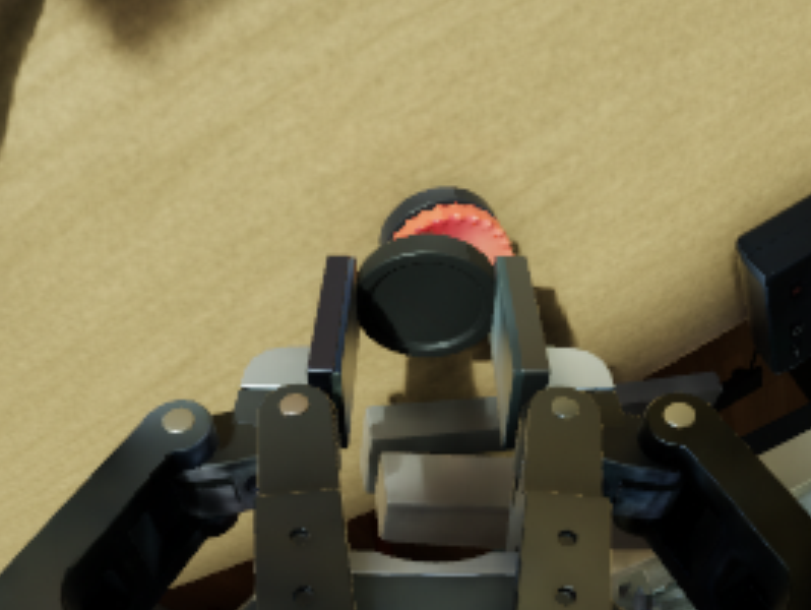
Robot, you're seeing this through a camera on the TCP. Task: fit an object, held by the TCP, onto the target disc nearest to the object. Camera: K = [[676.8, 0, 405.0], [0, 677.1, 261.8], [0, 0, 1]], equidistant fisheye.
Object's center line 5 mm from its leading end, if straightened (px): (431,303)
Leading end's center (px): (427,288)
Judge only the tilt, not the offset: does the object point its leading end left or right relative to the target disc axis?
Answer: Right
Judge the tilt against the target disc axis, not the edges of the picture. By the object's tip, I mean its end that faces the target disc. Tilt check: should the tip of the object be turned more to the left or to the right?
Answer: left
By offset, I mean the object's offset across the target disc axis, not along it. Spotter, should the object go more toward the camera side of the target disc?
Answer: No
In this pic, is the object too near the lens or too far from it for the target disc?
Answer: Too near
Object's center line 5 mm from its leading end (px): (427,304)
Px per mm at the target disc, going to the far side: 3.1
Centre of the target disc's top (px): (452,271)
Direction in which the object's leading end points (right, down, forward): [0.02, -0.65, 0.76]
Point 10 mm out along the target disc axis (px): (462,296)
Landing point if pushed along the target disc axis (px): (415,252)
